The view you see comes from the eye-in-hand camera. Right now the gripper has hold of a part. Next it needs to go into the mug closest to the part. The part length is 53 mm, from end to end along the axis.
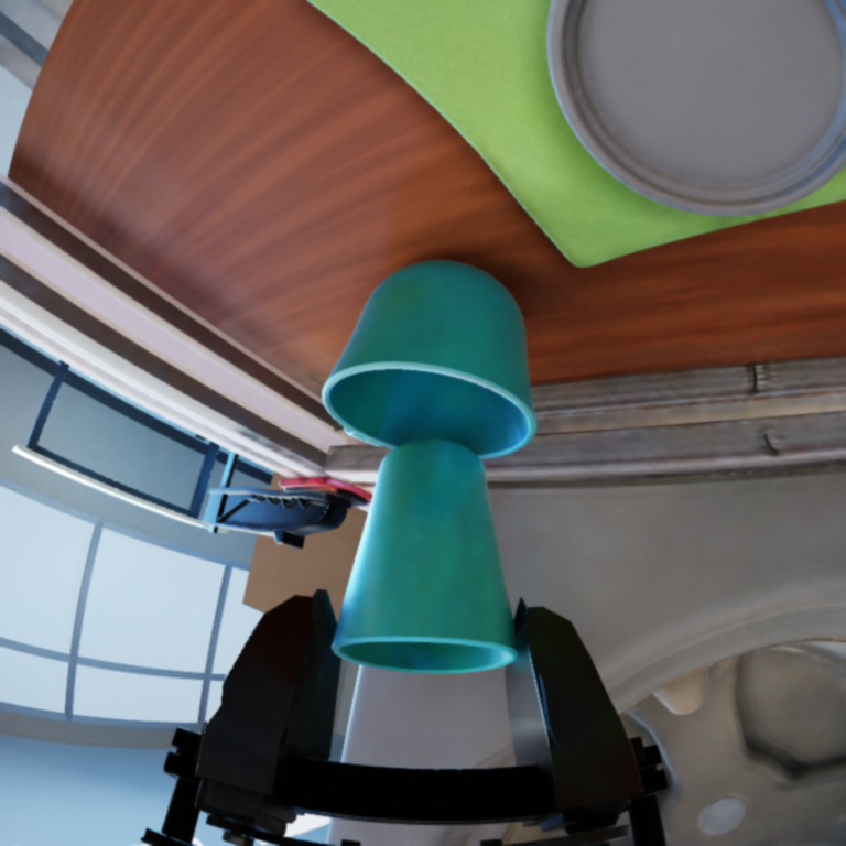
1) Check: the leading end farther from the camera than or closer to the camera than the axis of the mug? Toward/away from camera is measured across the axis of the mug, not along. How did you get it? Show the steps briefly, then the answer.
Leading end at x=432, y=471, mug at x=427, y=423
Gap along the axis ≈ 9.7 mm
Pushed straight in, it lands at x=437, y=440
Its miss has a component of 14.8 px farther from the camera
Scale that way ≈ 1.31 px/mm
Offset = 14.8 / 1.31 = 11.3 mm
Answer: farther

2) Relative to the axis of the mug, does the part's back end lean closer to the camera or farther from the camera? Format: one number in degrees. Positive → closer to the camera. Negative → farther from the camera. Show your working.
If it were straight, the part would be seen about 74° from end-on
It's seen about 54° from end-on
Its back end leans 74 - 54 = 20° closer to the camera, so its leading end points farther from the camera
Answer: 20

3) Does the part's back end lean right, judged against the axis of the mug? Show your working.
Leading end at x=432, y=471
50 mm back along its center line: x=425, y=647
If it were straight, that would be at x=401, y=647
The difference has a component of 20.7 px right
At about 4.07 px/mm, that's 20.7 / 4.07 = 5.1 mm
Its back end leans asin(5.1 / 50) = 6° that way, so its leading end points left
Answer: yes

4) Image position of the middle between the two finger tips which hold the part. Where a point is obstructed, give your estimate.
x=425, y=625

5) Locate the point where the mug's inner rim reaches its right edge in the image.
x=525, y=440

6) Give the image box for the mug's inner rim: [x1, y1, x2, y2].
[328, 370, 528, 458]
